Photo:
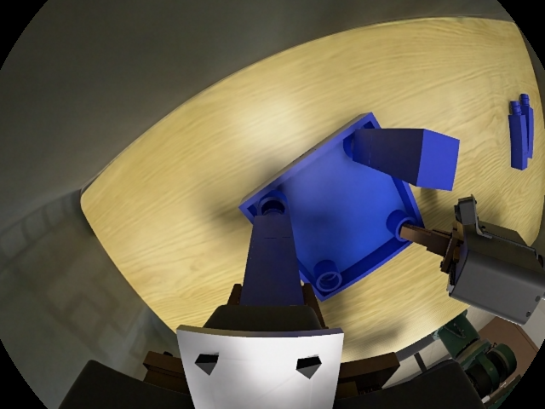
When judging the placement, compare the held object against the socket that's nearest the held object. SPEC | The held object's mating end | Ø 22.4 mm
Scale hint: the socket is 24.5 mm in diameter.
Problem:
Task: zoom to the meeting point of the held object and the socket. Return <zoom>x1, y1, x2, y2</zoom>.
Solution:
<zoom>220, 170, 320, 270</zoom>
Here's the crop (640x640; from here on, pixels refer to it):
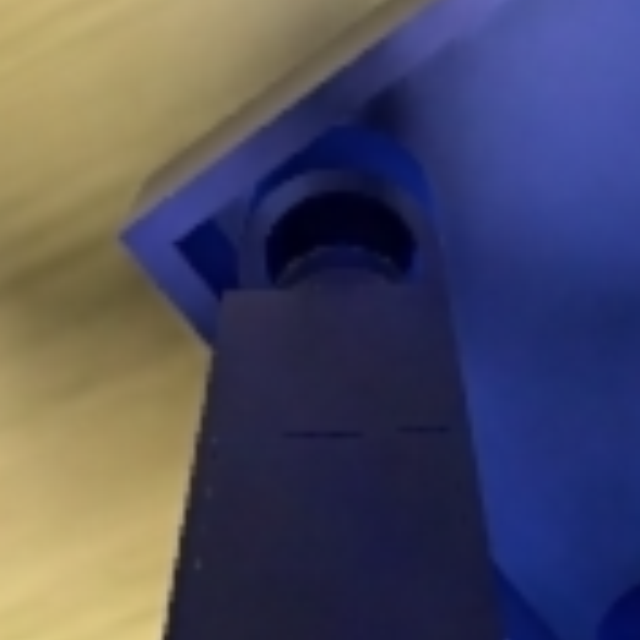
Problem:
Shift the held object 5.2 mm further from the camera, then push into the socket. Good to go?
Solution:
No. That move goes the wrong way. Tilt the held object's rear end 4 deg nearer to the camera, pivoting on its leading end. Shift the held object 5.2 mm nearer to the camera. Then guide it straight in.
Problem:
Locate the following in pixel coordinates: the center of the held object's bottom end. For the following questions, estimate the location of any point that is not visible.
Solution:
(341, 304)
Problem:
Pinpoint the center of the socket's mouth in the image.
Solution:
(340, 267)
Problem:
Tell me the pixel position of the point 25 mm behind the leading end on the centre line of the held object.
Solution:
(341, 385)
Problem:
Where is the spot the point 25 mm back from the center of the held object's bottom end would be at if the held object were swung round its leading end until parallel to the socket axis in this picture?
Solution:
(338, 374)
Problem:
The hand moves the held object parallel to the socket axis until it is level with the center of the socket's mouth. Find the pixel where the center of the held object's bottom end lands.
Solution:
(341, 300)
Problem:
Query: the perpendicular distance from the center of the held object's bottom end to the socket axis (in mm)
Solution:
5.3
